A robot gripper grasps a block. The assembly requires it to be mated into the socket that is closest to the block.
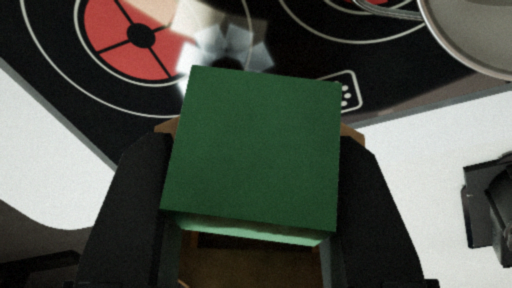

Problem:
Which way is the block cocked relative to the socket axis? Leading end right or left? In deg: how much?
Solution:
1.1 degrees left
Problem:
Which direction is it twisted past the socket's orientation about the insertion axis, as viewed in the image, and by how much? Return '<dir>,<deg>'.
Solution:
clockwise,4.8
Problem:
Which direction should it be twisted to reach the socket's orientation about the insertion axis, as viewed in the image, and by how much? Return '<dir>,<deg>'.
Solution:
counterclockwise,4.8
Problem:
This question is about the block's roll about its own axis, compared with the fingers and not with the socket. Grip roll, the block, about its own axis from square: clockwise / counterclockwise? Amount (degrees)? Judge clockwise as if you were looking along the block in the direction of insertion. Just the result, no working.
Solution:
7.6 degrees clockwise
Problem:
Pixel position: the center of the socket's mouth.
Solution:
[257, 189]
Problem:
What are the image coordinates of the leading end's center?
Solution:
[254, 174]
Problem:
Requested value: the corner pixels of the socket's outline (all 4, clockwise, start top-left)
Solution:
[202, 132], [316, 137], [319, 252], [190, 247]
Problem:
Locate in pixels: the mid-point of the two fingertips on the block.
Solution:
[250, 151]
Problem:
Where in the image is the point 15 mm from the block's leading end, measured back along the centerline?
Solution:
[256, 156]
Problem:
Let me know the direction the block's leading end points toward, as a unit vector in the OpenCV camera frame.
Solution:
[-0.03, 0.37, 0.93]
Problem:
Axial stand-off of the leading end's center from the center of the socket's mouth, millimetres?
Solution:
16.2 mm
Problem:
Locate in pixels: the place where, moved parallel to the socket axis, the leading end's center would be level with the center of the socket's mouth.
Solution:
[254, 188]
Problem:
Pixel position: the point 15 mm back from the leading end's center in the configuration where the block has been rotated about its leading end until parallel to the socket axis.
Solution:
[255, 156]
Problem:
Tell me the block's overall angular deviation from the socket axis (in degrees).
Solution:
1.1
